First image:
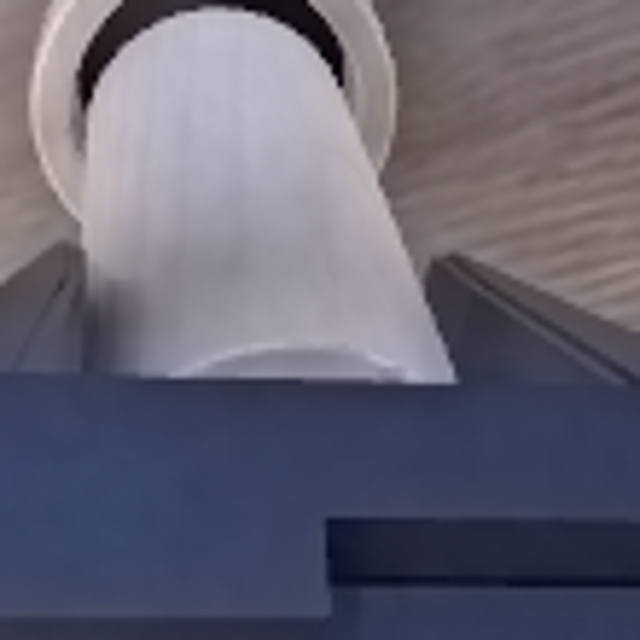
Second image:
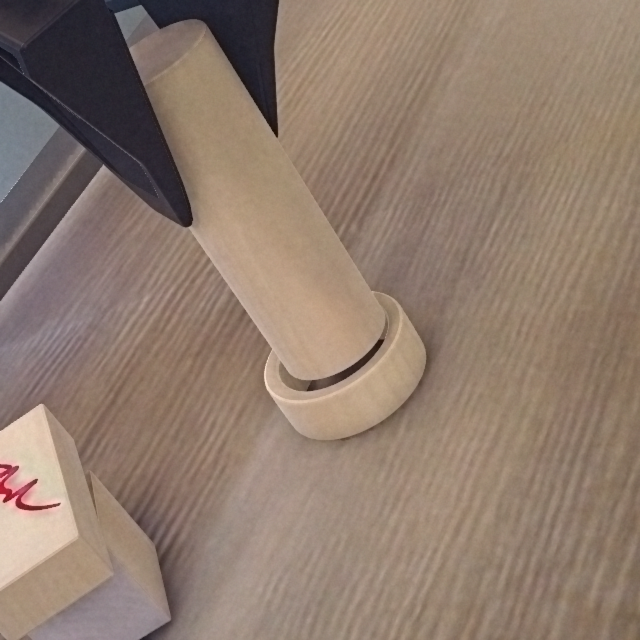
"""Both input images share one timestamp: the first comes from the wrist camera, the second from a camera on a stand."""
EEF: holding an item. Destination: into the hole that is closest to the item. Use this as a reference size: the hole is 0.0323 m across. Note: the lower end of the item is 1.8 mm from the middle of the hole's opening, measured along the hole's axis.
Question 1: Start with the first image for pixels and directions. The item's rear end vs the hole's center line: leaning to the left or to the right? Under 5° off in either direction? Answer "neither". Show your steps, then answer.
Leading end at (218,136)
50 mm back along its center line: (246,308)
If it were straight, that would be at (241,317)
The difference has a component of 6.6 px to the right
At about 11.13 px/mm, that's 6.6 / 11.13 = 0.6 mm
Its rear end leans asin(0.6 / 50) = 1° that way, so its leading end points to the left
So: neither

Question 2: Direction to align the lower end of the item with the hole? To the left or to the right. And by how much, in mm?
0.0 mm

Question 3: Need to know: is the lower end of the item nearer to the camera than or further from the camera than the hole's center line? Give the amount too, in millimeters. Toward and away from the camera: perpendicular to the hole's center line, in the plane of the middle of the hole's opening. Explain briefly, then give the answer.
The first image: leading end at (218,136), hole at (215,110)
The second image: leading end at (334,339), hole at (331,344)
Let g be the gap along the axis, d the offset away from the first image's camera, and s the offset to the right in the first image
s ≈ 0.0 mm
In the first image it looks 3.0 mm out along the axis: 0.31 g + 0.95 d = 3.0
In the second image it looks 0.4 mm out along the axis: 0.84 g - 0.44 d + 0.32 s = 0.4
Solving: g = 1.8 mm, d = 2.6 mm
So: further, 2.6 mm

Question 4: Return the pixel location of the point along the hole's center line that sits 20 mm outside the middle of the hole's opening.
(223,170)

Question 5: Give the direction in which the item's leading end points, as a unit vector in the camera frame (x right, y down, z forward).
[-0.13, -0.40, 0.91]

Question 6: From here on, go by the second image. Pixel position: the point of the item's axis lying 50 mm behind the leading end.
(239,194)

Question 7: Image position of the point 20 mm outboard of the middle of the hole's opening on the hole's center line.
(295,289)

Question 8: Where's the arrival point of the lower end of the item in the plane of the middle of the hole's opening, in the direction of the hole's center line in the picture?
(338,344)

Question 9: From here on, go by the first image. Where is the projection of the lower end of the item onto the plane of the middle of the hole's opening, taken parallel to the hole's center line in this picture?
(218,131)

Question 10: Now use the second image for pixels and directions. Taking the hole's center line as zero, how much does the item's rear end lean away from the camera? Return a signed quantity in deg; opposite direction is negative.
1
